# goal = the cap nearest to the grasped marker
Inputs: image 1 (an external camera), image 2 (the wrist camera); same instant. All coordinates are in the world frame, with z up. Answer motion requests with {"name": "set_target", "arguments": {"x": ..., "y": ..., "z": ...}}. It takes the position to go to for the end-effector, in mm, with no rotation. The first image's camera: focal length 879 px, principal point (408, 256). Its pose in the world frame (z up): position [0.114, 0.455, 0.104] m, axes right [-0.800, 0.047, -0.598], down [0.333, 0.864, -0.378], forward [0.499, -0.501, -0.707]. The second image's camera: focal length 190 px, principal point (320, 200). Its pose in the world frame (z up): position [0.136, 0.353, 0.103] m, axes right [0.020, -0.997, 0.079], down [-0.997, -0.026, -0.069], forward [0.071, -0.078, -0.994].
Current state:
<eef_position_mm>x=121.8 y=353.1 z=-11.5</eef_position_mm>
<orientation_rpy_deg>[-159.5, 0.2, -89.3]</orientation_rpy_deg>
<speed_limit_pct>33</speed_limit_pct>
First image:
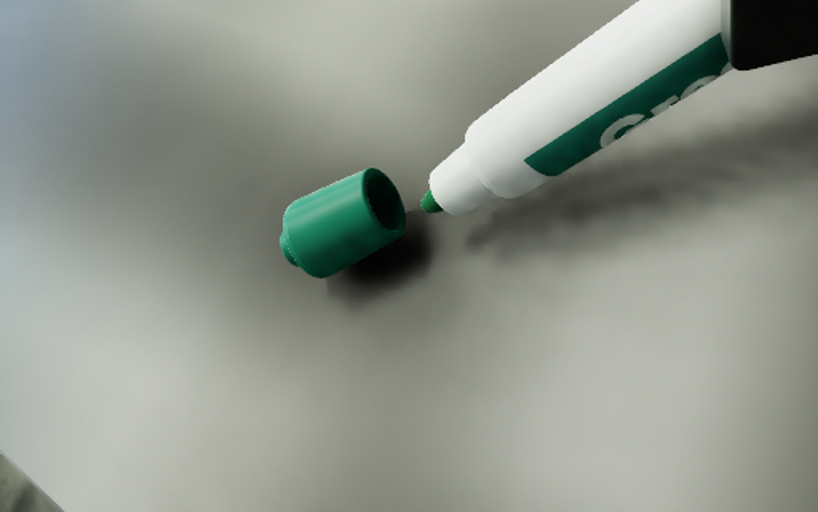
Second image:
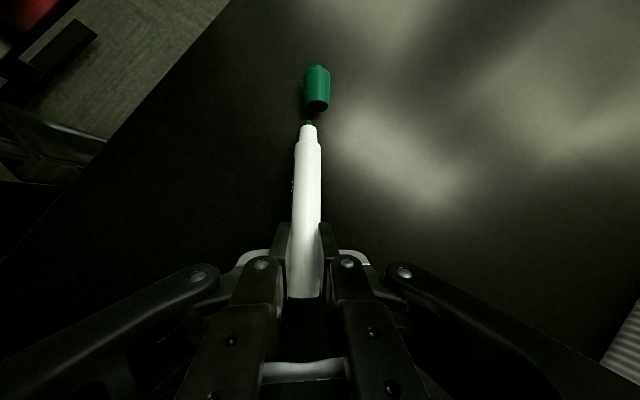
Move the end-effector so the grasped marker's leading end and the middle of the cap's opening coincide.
{"name": "set_target", "arguments": {"x": 132.1, "y": 347.7, "z": -10.9}}
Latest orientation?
[-159.5, 0.2, -89.3]
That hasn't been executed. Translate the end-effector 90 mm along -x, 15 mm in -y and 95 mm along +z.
{"name": "set_target", "arguments": {"x": 31.8, "y": 338.1, "z": 83.5}}
